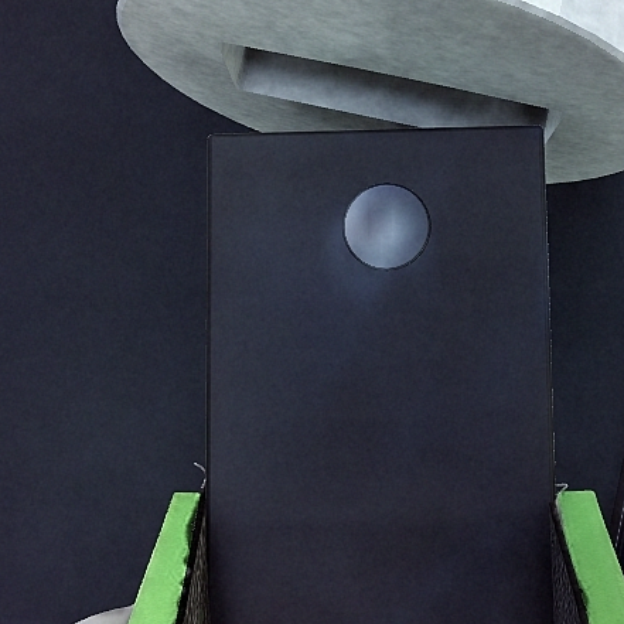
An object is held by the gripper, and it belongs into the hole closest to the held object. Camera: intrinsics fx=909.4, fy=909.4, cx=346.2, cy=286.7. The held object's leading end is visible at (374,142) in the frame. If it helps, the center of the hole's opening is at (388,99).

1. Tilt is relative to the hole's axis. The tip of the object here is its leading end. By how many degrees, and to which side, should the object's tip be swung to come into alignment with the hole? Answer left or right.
13 degrees, right
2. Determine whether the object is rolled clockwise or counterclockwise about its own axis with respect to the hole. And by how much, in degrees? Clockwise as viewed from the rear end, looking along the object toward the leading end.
Counterclockwise, 1°
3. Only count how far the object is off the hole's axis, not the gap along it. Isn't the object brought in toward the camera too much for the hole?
Yes
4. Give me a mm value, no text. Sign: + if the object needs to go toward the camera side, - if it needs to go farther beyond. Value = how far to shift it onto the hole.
-2.6
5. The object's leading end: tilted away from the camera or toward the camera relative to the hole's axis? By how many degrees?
Toward, 1°
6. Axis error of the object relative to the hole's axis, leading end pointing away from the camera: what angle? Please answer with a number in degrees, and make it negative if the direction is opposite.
-1
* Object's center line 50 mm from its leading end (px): (380,419)
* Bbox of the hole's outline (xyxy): [215, 38, 567, 152]
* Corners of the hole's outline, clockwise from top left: (215,38), (567,111), (539,152), (236,89)
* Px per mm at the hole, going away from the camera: 1.8
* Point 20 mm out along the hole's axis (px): (365,201)
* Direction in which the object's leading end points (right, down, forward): [-0.02, -0.99, 0.10]
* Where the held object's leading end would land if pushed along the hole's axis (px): (385,93)
